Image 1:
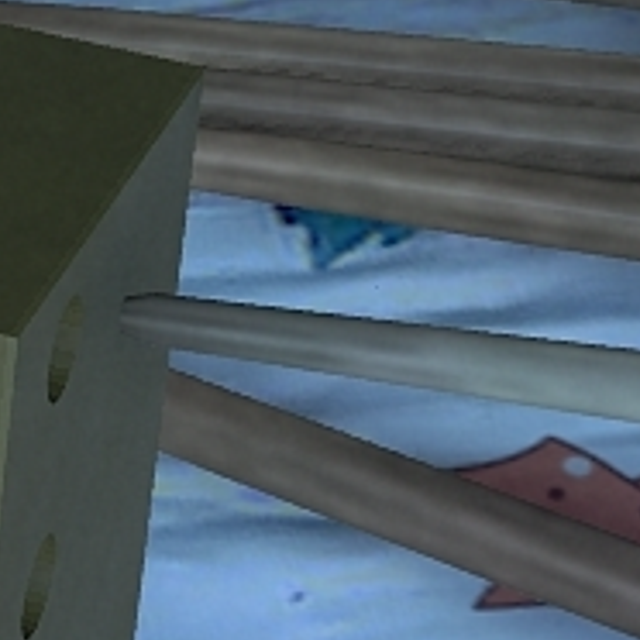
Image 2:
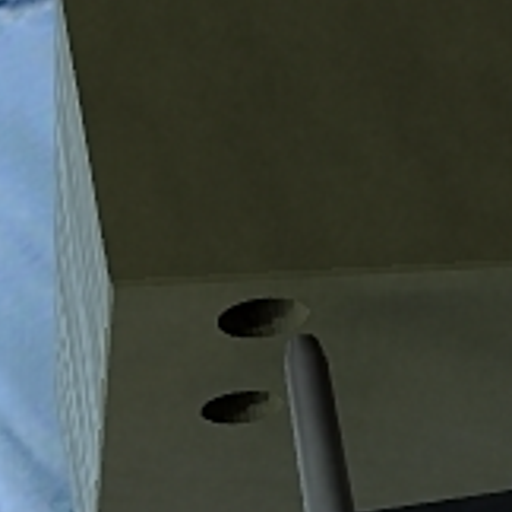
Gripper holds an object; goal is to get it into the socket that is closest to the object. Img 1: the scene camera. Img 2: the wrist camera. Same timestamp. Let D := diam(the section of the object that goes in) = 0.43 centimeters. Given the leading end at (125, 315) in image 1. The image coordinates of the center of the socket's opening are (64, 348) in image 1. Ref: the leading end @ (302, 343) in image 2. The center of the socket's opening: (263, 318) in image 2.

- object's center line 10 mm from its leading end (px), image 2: (320, 453)
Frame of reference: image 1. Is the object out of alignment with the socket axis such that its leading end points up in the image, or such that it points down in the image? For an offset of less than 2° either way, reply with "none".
down
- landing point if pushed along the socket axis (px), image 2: (296, 305)
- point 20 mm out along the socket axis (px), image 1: (353, 418)
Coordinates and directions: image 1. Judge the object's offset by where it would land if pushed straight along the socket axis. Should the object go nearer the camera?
Yes
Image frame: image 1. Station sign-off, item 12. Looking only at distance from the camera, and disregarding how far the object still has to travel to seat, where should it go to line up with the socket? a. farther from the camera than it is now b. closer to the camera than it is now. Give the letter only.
b
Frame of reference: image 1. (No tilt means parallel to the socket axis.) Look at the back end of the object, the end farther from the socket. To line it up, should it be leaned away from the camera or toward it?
Away
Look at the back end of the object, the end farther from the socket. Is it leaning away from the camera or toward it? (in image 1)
Toward it
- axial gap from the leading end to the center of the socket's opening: 3.3 mm
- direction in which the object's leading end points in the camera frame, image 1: [-0.92, -0.10, 0.39]
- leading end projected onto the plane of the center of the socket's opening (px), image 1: (79, 304)
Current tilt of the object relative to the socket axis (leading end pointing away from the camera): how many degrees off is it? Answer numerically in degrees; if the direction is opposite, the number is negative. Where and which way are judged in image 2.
+7
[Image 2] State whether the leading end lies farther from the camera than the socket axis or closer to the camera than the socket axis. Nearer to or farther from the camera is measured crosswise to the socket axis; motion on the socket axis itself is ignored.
closer
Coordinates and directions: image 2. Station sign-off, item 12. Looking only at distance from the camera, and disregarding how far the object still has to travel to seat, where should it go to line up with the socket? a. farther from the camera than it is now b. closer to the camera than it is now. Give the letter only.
a
